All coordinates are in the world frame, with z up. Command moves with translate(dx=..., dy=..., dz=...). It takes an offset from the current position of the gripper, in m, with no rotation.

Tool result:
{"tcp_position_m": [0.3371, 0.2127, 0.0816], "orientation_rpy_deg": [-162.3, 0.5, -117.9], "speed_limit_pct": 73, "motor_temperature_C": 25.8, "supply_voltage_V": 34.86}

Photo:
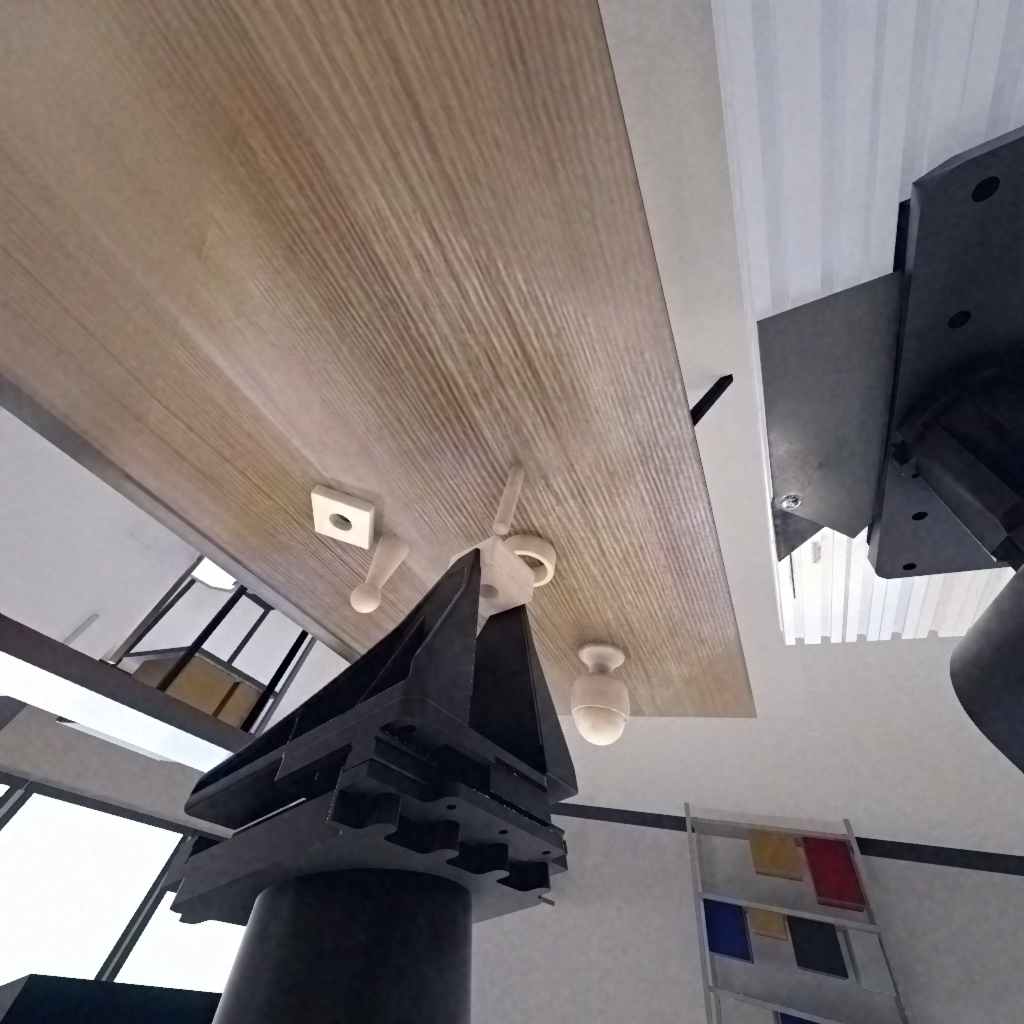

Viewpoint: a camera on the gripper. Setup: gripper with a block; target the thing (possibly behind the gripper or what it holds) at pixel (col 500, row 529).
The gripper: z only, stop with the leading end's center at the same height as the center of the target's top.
translate(dx=0.0000, dy=0.0000, dz=-0.0252)
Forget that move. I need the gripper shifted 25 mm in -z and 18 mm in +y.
translate(dx=0.0000, dy=0.0180, dz=-0.0250)
